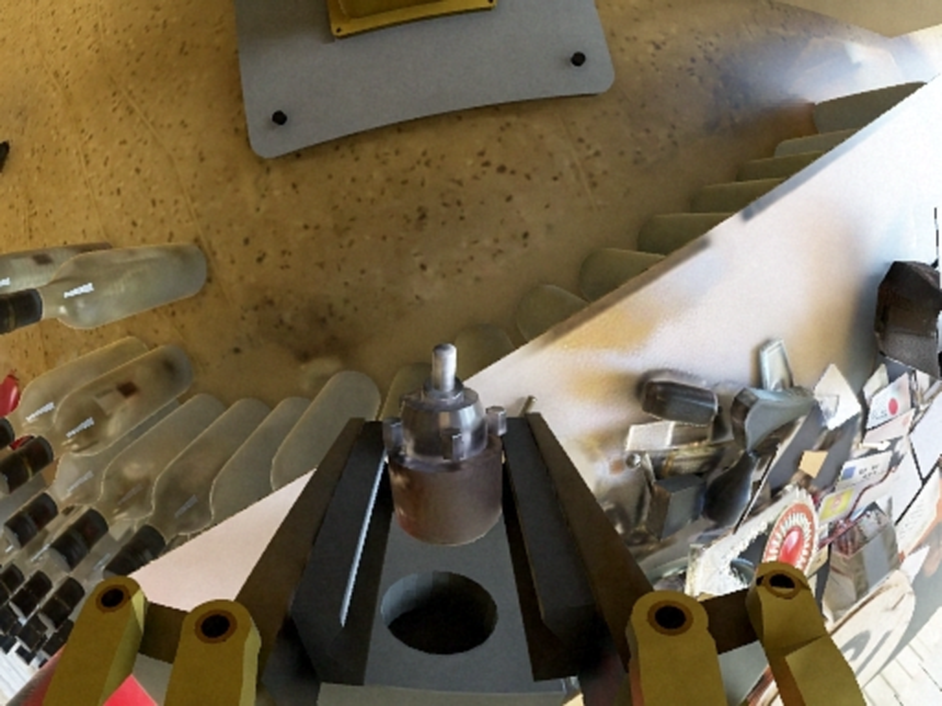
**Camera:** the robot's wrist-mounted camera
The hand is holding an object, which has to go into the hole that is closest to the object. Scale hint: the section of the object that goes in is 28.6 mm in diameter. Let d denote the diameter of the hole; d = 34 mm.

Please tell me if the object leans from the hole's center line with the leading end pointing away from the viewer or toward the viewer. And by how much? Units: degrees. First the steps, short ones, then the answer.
If it were straight, the object would be seen about 53° from end-on
It's seen about 53° from end-on
Its tail end leans 53 - 53 = 0°
Answer: 0 degrees
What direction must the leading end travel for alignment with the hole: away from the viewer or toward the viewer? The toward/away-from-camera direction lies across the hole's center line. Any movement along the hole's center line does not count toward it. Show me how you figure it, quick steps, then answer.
Leading end at (448, 515), hole at (439, 609)
Gap along the axis ≈ 29.1 mm
Pushed straight in, it lands at (440, 587)
Its miss has a component of 22.1 px away from the viewer
Scale that way ≈ 2.33 px/mm
Offset = 22.1 / 2.33 = 9.5 mm
Answer: toward
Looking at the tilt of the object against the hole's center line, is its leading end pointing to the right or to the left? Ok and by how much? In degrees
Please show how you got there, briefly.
Leading end at (448, 515)
30 mm back along its center line: (442, 417)
If it were straight, that would be at (460, 417)
The difference has a component of 17.3 px to the left
At about 4.1 px/mm, that's 17.3 / 4.1 = 4.2 mm
Its tail end leans asin(4.2 / 30) = 8° that way, so its leading end points to the right
Answer: right, 8 degrees
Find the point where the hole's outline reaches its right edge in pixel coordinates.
(498, 614)
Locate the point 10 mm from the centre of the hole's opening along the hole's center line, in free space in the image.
(442, 587)
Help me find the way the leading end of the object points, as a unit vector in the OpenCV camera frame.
[0.03, 0.96, 0.28]
